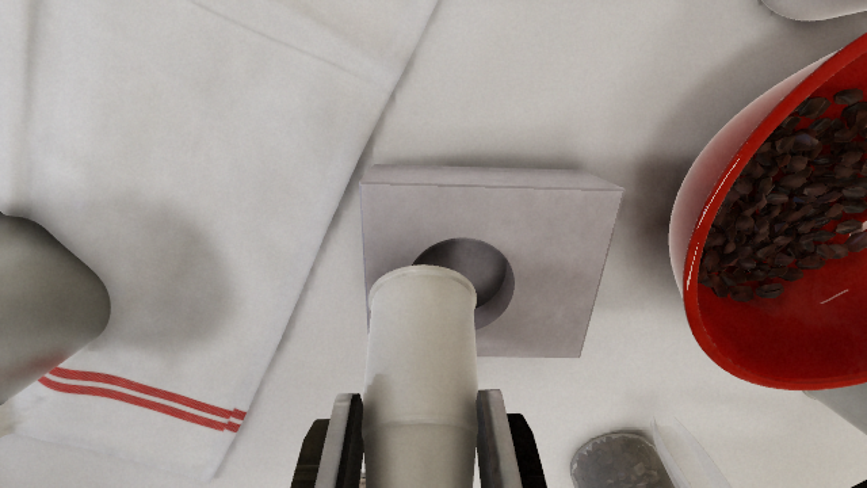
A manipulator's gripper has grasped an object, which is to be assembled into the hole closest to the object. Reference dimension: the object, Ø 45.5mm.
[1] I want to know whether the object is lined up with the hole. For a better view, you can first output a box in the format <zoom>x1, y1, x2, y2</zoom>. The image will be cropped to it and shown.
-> <zoom>210, 98, 600, 488</zoom>
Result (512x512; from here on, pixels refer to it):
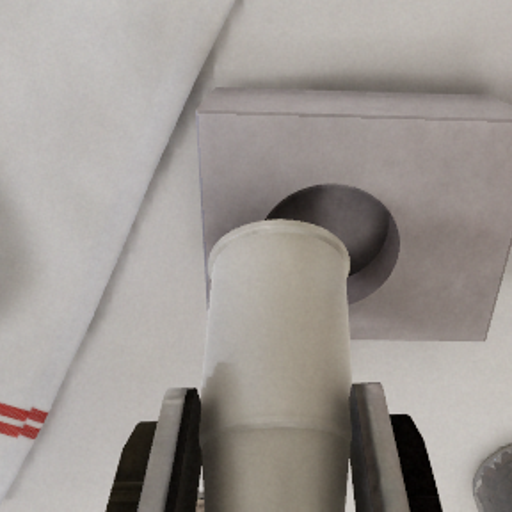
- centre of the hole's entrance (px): (328, 250)
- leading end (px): (279, 264)
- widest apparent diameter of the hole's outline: 143 px
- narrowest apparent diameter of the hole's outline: 123 px
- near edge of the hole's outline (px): (324, 184)
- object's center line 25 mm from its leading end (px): (279, 337)
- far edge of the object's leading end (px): (285, 301)
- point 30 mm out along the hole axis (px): (338, 305)
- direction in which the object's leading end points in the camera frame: [-0.03, -0.71, 0.70]
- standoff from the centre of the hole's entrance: 9.0 mm
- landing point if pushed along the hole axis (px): (279, 250)
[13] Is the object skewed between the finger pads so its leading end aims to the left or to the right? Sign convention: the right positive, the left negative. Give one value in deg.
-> 0
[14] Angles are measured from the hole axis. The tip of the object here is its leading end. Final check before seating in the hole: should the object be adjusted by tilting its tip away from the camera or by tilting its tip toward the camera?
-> It should be adjusted by tilting its tip 22° away from the camera.
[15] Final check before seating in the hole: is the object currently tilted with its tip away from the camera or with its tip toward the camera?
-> It is tilted with its tip 22° toward the camera.
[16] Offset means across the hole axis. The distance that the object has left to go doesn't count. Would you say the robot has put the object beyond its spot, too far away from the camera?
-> No
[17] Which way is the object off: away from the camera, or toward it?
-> toward
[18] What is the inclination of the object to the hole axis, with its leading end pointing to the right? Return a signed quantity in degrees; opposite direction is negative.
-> 1
